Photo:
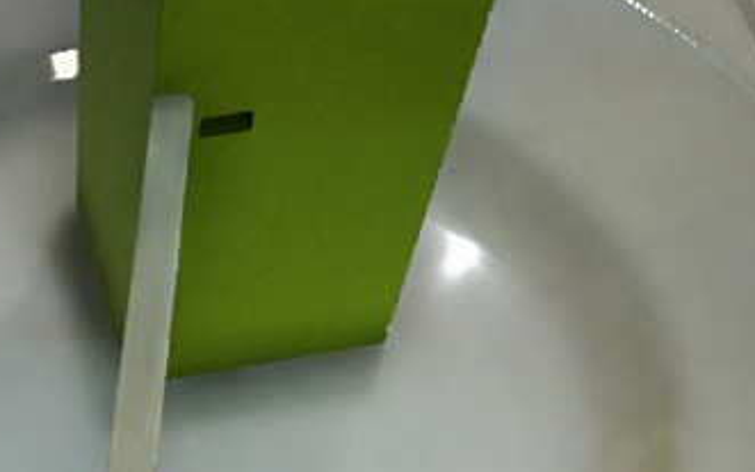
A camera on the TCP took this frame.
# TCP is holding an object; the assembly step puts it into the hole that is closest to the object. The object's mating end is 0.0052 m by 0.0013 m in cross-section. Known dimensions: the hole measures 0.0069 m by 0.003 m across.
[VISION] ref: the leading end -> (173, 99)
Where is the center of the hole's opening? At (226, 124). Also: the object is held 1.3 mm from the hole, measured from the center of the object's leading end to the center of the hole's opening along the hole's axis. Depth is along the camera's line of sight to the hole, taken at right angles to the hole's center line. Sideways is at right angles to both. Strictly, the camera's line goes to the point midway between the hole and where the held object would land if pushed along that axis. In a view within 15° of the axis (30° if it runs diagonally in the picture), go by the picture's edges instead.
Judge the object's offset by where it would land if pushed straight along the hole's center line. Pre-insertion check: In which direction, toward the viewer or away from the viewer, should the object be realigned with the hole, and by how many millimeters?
Away from the viewer, 8 mm

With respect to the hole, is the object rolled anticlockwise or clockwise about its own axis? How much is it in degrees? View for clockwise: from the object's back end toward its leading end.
Anticlockwise, 4°

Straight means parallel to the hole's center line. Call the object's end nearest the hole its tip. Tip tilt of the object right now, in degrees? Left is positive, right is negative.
-18°

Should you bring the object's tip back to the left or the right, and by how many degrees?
The left, 18°

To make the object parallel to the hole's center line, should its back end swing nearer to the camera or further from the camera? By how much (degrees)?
Further, 8°
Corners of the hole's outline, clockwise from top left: (200, 118), (254, 110), (251, 130), (197, 138)
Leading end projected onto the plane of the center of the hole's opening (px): (171, 91)
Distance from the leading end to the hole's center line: 10 mm
